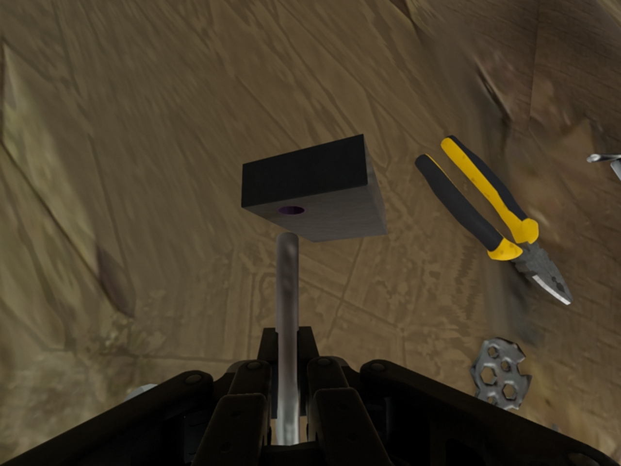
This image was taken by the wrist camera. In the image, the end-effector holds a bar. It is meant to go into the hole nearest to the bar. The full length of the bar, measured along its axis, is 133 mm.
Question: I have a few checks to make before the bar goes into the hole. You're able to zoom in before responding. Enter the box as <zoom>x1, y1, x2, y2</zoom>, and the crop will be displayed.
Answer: <zoom>210, 190, 340, 320</zoom>
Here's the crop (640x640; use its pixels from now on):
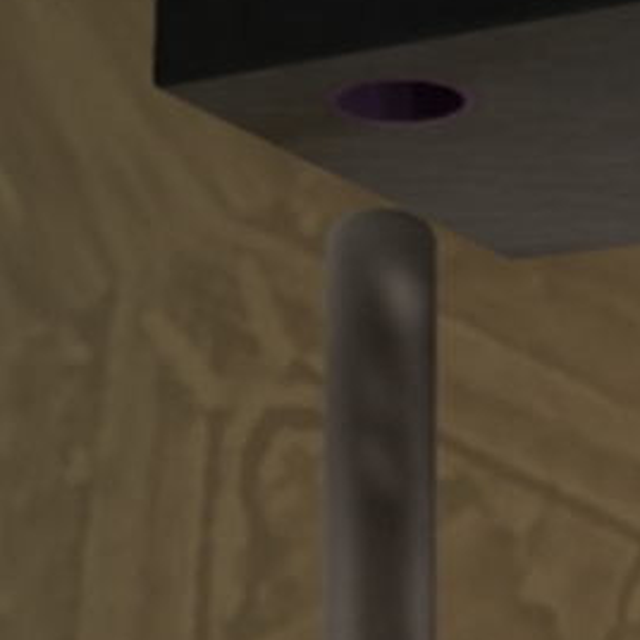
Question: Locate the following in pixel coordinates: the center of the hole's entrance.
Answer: (401, 102)
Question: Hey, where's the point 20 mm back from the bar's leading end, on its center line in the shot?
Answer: (381, 391)
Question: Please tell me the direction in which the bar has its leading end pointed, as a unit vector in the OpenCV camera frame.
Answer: [-0.02, -0.99, 0.12]
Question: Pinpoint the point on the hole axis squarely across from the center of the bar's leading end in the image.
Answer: (402, 200)
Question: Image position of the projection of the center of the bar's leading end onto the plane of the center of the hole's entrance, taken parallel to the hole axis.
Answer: (379, 110)
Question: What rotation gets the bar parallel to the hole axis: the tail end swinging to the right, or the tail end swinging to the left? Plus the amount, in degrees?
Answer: Right, 0.3 degrees
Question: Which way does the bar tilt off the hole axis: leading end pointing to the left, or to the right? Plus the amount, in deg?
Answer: Right, 0.3 degrees
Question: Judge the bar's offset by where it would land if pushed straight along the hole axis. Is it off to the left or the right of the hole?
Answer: left
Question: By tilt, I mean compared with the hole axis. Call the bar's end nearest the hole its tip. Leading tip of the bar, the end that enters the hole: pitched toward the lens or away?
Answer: Toward the lens
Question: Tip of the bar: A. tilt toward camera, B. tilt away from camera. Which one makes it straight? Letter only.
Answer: B
